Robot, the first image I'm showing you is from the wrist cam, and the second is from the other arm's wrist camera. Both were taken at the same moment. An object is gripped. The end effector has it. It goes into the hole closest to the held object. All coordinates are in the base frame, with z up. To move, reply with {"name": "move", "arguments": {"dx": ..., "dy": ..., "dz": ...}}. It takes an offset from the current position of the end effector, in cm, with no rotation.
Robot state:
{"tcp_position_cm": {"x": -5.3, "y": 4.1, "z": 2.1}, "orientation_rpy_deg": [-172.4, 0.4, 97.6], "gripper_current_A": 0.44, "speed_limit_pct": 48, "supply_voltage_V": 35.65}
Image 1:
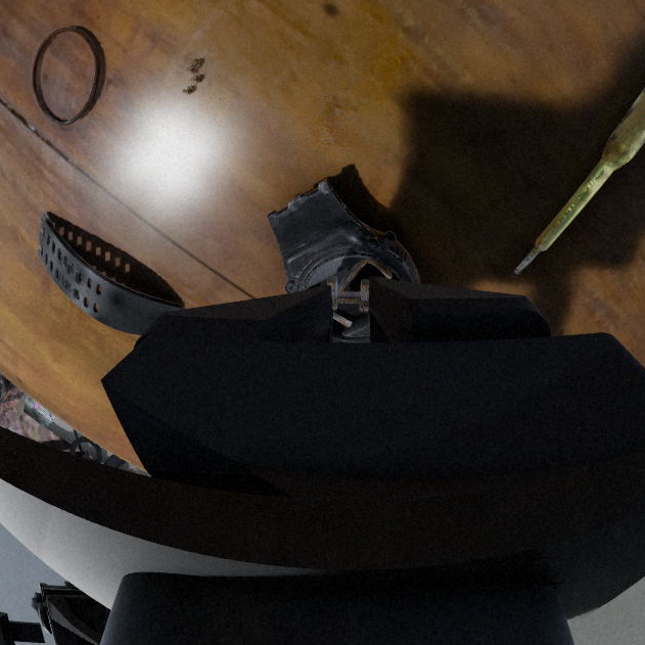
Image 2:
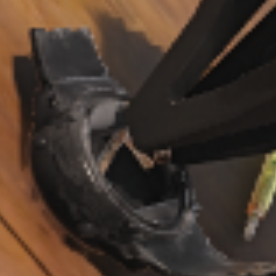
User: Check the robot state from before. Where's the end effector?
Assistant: {"x": -5.3, "y": 4.1, "z": 2.1}

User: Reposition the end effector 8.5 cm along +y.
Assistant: {"name": "move", "arguments": {"dx": 0.0, "dy": 8.5, "dz": 0.0}}

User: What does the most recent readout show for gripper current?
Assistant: 0.44 A
